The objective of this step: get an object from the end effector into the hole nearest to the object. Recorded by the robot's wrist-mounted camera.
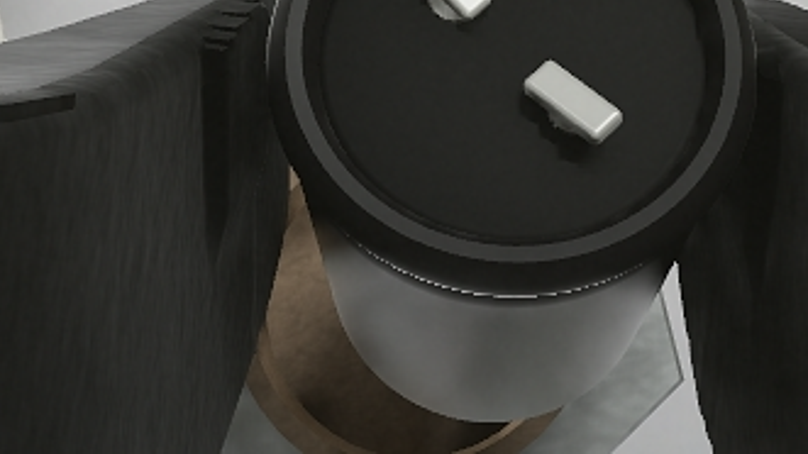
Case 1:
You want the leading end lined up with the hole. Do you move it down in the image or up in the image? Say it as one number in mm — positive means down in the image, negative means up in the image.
2
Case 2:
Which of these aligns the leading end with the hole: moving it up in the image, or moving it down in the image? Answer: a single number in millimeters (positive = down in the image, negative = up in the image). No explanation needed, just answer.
2
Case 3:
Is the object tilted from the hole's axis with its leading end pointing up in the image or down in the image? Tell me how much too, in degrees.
11.8° down
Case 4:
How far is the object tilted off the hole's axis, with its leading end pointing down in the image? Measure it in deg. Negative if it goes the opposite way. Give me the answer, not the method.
11.8
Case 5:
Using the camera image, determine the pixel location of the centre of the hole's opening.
(414, 293)
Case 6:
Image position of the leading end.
(490, 263)
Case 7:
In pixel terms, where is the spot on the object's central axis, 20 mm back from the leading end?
(499, 185)
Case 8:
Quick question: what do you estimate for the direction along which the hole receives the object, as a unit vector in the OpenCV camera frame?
[-0.04, 0.27, 0.96]
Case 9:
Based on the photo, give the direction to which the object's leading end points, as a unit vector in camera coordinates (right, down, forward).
[-0.04, 0.46, 0.89]
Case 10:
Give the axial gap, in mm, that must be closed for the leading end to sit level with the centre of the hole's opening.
Hard to tell from nearly end-on: about 3 to 17 mm. A side view would help.
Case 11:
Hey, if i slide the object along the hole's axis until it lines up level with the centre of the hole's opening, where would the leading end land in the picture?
(488, 271)
